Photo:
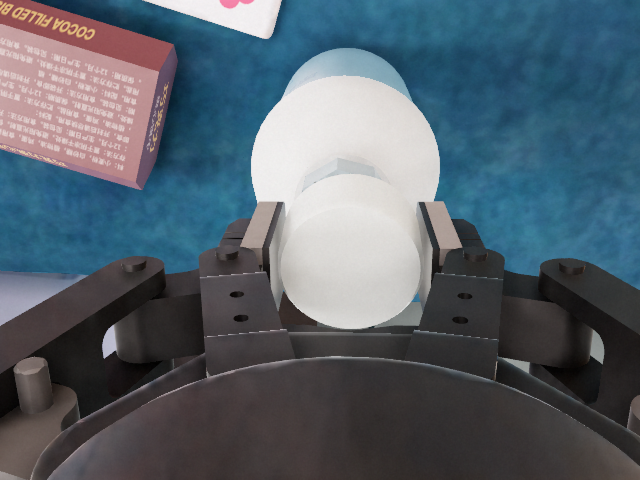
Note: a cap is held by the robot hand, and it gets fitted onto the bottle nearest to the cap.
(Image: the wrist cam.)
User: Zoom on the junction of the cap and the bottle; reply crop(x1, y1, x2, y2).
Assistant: crop(220, 80, 490, 350)
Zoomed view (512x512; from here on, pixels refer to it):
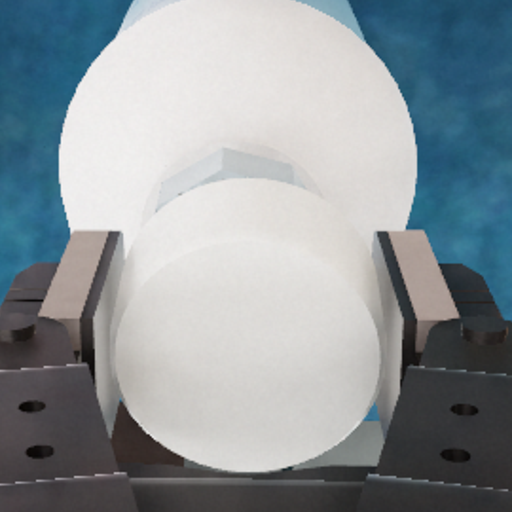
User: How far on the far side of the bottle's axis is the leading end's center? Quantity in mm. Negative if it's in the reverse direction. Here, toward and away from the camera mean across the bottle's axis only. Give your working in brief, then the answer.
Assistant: Leading end at (248, 298), bottle at (235, 262)
Gap along the axis ≈ 26.5 mm
Pushed straight on, it lands at (248, 238)
Its miss has a component of 23.8 px closer to the camera
Scale that way ≈ 6.0 px/mm
Offset = 23.8 / 6.0 = 4.0 mm
Answer: -4.0
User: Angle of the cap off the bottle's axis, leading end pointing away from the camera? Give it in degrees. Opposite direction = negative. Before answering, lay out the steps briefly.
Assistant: If it were straight, the cap would be seen about 21° from end-on
It's seen about 27° from end-on
Its rear end leans 27 - 21 = 6° farther from the camera, so its leading end points closer to the camera
Answer: -6
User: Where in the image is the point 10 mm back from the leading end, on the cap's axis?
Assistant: (247, 332)
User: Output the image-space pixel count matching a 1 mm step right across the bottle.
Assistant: 6.3
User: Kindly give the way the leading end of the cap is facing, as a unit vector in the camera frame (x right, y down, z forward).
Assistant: [0.06, -0.46, 0.89]
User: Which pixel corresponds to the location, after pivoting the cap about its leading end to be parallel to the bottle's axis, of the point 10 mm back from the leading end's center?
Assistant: (249, 324)
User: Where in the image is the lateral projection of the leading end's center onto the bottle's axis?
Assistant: (234, 324)
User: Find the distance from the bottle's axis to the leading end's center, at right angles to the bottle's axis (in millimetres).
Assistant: 4.5
